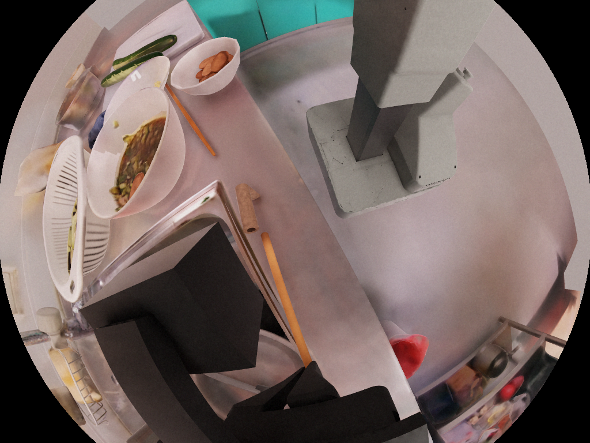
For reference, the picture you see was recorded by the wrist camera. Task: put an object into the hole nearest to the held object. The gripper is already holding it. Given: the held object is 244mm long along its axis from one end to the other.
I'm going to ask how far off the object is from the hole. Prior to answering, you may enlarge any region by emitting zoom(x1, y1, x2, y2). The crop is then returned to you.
zoom(210, 190, 310, 290)
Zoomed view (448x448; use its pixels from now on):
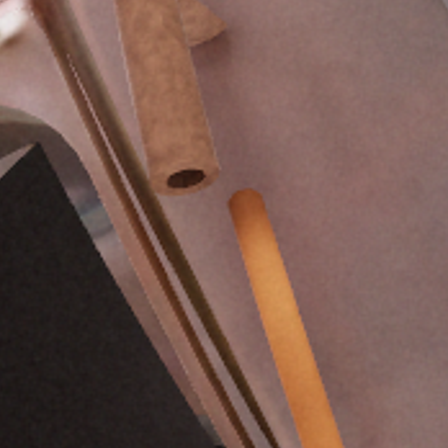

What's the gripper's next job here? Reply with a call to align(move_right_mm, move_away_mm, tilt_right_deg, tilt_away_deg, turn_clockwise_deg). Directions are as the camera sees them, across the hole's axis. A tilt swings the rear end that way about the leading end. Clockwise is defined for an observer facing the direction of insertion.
align(-10.0, -1.8, -1, -1, 0)

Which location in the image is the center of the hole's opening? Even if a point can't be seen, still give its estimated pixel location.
x=185, y=179

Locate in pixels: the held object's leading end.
x=242, y=194

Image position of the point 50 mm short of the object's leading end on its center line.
x=321, y=442

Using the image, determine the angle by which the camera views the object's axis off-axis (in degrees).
66°

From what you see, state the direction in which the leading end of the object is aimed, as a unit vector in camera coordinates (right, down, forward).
[-0.32, -0.85, 0.42]

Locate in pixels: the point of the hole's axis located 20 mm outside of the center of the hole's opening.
x=209, y=272
